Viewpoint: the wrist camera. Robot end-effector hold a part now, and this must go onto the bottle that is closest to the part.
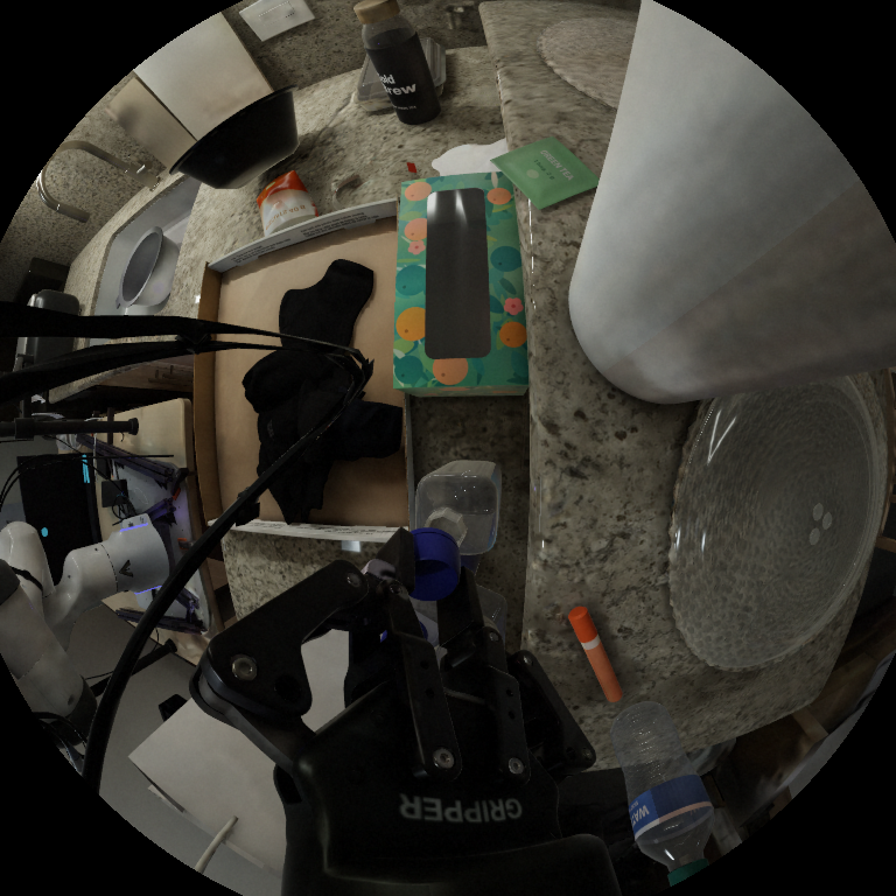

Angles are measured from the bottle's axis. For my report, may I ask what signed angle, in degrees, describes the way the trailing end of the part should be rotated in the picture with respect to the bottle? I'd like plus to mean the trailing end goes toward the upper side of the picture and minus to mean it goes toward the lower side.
+16°

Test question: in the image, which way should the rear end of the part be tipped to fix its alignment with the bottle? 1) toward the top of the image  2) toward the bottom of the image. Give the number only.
1

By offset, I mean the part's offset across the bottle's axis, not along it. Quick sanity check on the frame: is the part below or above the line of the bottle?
Above

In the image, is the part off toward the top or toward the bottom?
Top

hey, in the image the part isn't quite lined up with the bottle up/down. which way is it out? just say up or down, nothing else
up

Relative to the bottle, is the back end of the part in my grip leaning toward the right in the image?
Yes
